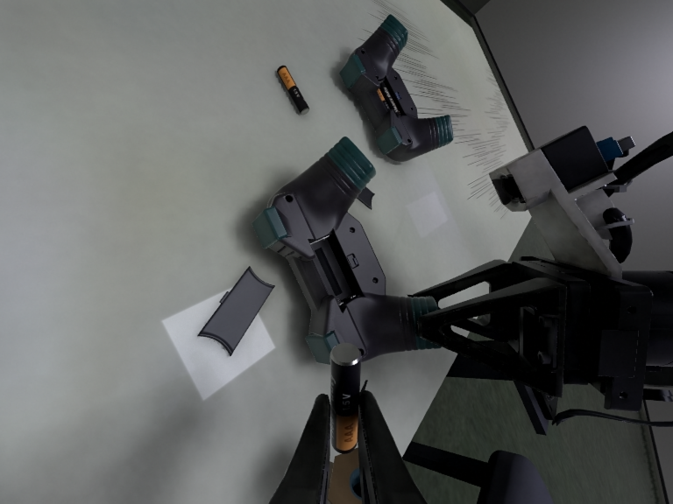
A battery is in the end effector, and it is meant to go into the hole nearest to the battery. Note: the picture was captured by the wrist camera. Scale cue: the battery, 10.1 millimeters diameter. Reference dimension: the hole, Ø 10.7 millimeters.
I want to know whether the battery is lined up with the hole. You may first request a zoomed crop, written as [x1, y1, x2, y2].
[250, 304, 450, 504]
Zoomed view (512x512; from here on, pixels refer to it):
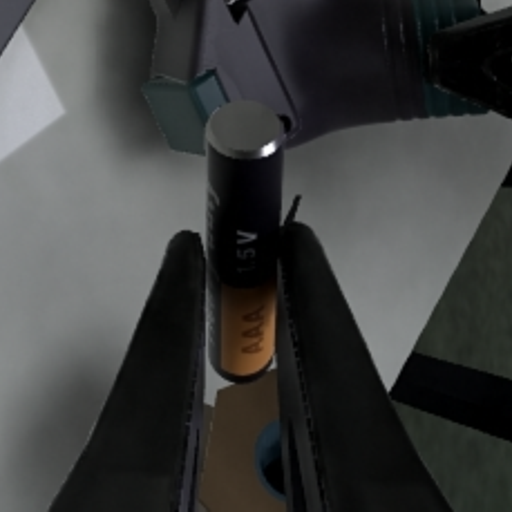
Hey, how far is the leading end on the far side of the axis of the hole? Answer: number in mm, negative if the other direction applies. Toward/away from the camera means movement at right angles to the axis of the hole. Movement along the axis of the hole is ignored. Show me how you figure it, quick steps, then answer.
Leading end at (240, 354), hole at (289, 458)
Gap along the axis ≈ 34.7 mm
Pushed straight in, it lands at (239, 480)
Its miss has a component of 28.2 px nearer to the camera
Scale that way ≈ 6.98 px/mm
Offset = 28.2 / 6.98 = 4.0 mm
So: -4.0
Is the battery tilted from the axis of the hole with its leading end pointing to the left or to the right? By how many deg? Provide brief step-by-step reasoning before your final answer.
Leading end at (240, 354)
30 mm back along its center line: (243, 208)
If it were straight, that would be at (241, 213)
The difference has a component of 1.2 px to the right
At about 7.51 px/mm, that's 1.2 / 7.51 = 0.2 mm
Its tail end leans asin(0.2 / 30) = 0° that way
So: 0°
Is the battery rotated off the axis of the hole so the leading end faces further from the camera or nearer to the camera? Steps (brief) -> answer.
If it were straight, the battery would be seen about 30° from end-on
It's seen about 32° from end-on
Its tail end leans 32 - 30 = 2° further from the camera, so its leading end points nearer to the camera
So: nearer
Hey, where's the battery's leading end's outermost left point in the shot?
(208, 350)
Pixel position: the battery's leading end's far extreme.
(242, 322)
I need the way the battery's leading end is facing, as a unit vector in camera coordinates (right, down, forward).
[0.00, 0.93, 0.38]
